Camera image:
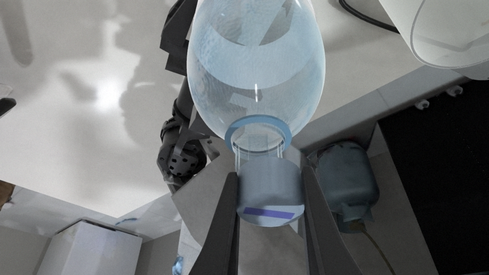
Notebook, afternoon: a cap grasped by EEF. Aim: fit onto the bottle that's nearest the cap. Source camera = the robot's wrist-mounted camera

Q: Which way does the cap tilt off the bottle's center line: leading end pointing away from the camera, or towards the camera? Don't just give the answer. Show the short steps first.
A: If it were straight, the cap would be seen about 59° from end-on
It's seen about 55° from end-on
Its tail end leans 59 - 55 = 4° towards the camera, so its leading end points away from the camera
Answer: away

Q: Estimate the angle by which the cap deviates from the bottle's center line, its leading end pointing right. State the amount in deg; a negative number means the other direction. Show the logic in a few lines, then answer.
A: Leading end at (268, 176)
10 mm back along its center line: (269, 196)
If it were straight, that would be at (270, 197)
The difference has a component of 0.6 px left
At about 2.38 px/mm, that's 0.6 / 2.38 = 0.3 mm
Its tail end leans asin(0.3 / 10) = 2° that way, so its leading end points right
Answer: +2

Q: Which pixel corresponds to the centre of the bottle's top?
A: (259, 172)

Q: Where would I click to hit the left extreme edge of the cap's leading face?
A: (236, 177)

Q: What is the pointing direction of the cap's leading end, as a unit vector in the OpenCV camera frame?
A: [0.03, -0.73, 0.68]

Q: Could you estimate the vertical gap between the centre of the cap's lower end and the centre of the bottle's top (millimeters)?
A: 2.0

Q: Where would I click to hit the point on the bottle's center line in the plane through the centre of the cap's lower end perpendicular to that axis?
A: (259, 176)

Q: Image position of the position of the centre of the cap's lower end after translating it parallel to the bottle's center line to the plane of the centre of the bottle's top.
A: (268, 173)
